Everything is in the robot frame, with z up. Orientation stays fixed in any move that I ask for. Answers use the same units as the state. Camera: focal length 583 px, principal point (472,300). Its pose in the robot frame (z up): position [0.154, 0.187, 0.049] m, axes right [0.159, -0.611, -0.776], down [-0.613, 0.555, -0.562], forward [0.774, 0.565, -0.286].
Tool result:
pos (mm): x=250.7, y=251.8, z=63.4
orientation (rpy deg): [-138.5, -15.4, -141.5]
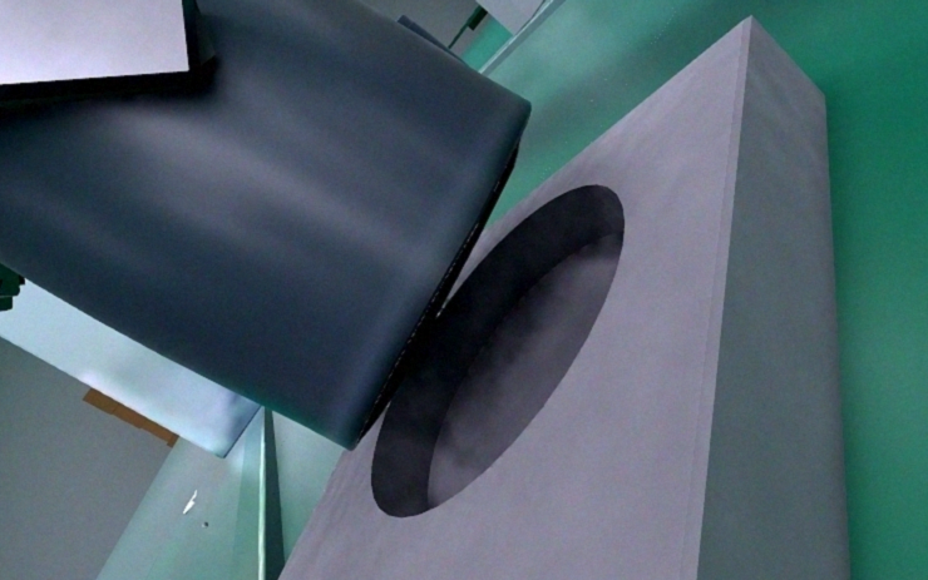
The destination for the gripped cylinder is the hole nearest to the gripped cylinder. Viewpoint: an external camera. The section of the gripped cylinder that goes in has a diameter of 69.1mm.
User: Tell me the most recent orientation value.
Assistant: [-138.5, -15.4, -141.5]
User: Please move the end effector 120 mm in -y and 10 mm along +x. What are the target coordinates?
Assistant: x=260.7, y=131.8, z=63.4
